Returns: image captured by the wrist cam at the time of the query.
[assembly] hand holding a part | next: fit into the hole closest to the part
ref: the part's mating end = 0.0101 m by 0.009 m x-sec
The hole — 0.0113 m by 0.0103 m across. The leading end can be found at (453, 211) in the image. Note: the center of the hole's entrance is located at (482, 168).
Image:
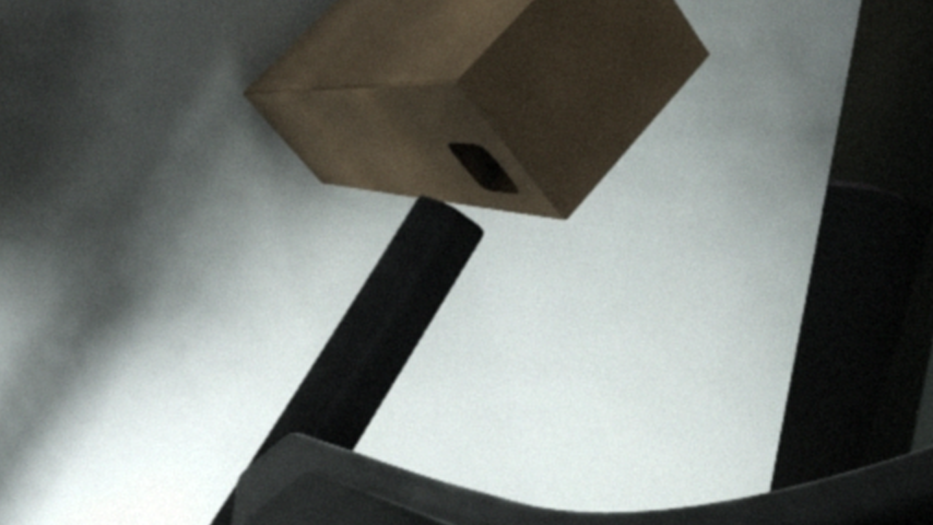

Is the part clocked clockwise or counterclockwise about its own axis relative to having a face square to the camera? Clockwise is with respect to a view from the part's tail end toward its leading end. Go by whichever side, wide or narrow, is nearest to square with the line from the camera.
clockwise
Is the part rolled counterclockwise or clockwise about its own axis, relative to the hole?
clockwise
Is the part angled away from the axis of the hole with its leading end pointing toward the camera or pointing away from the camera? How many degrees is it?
10° toward
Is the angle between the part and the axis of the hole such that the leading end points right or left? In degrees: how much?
10° left
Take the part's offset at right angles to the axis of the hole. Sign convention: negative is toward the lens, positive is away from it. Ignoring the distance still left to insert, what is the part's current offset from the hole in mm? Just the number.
5.2
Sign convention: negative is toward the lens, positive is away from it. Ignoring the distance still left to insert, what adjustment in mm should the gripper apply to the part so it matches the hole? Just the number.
-5.2
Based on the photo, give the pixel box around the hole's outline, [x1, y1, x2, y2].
[443, 142, 523, 195]
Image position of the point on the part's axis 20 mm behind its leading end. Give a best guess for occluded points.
(383, 324)
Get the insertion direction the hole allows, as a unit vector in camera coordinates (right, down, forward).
[0.66, -0.71, 0.26]
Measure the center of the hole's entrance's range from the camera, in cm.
15.5 cm
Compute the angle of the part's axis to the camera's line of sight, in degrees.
83
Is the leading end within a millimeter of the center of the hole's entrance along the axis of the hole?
no
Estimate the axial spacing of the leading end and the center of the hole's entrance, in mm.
6.4
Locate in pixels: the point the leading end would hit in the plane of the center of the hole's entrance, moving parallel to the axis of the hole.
(480, 181)
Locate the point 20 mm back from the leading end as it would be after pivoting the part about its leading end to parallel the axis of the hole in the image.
(366, 308)
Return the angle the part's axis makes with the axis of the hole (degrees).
14
